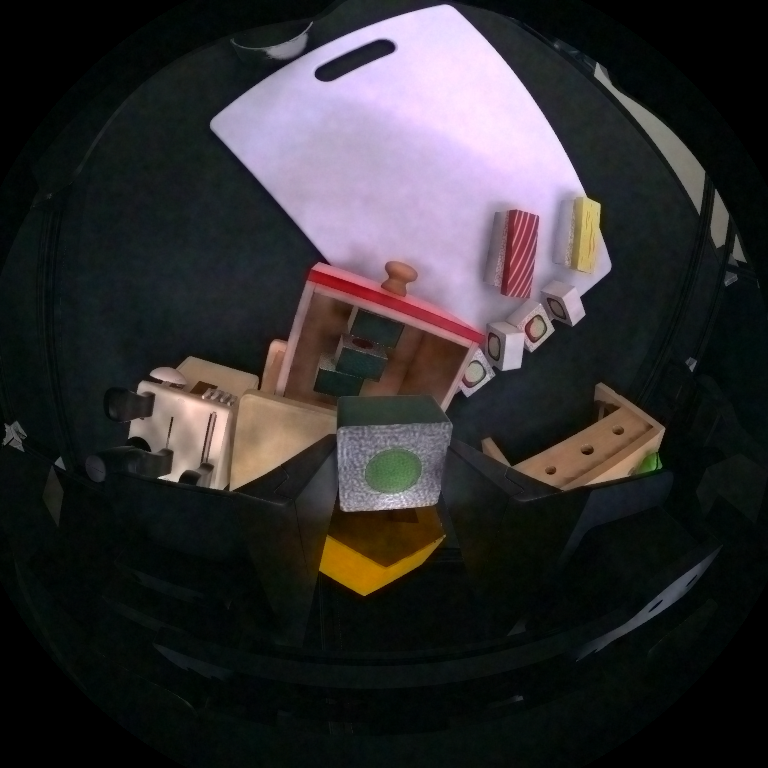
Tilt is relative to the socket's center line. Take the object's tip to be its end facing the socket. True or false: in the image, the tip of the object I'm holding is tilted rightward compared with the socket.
True
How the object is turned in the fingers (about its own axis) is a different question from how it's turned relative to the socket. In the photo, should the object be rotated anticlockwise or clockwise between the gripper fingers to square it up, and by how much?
It should be rotated 5.5° clockwise between the fingers.
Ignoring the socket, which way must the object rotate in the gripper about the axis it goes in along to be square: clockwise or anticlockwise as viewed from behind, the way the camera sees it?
clockwise
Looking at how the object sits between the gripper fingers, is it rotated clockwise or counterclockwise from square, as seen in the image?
Counterclockwise
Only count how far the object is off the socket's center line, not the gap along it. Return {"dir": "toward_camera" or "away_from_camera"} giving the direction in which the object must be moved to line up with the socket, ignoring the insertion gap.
{"dir": "away_from_camera"}
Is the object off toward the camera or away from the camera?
toward the camera
